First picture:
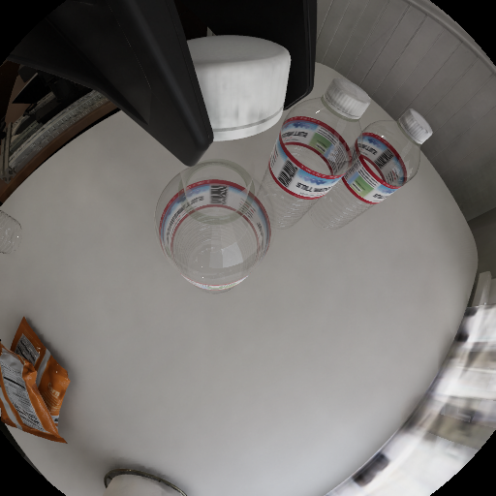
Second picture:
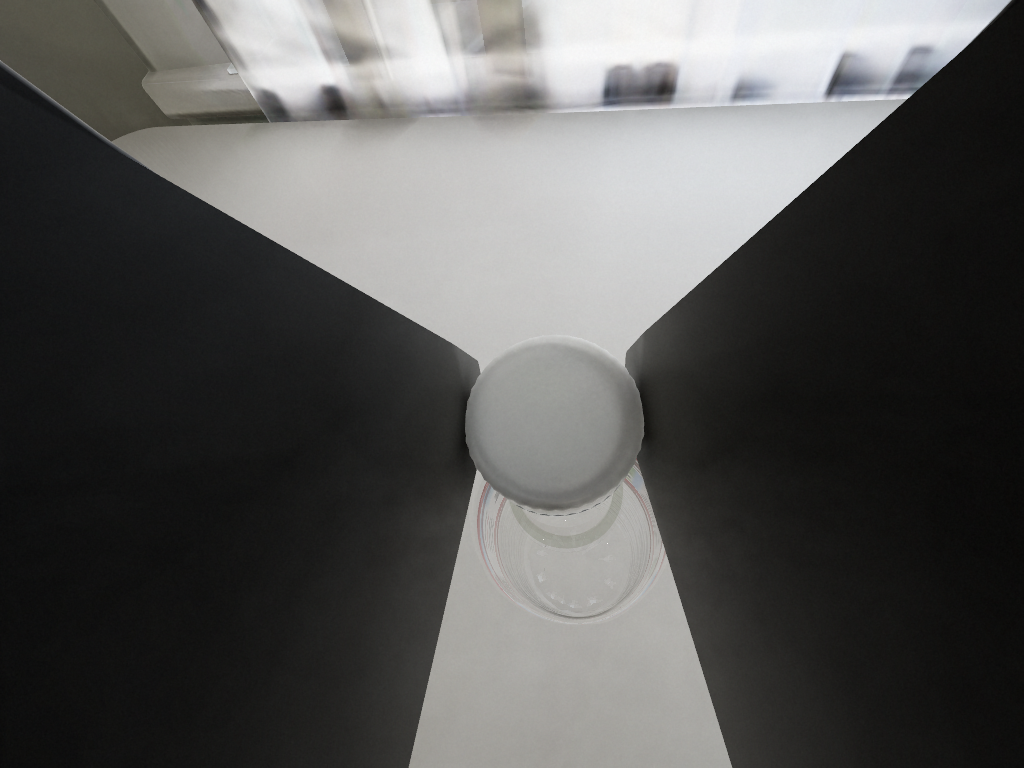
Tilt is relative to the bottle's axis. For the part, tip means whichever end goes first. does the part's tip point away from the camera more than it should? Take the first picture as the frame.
no

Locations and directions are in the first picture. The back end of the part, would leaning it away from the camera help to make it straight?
No

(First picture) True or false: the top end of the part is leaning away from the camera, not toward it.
True

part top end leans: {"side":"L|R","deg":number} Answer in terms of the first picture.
{"side":"L","deg":6}

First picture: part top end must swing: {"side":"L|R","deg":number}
{"side":"R","deg":6}

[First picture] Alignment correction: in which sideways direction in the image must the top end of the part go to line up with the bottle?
Right
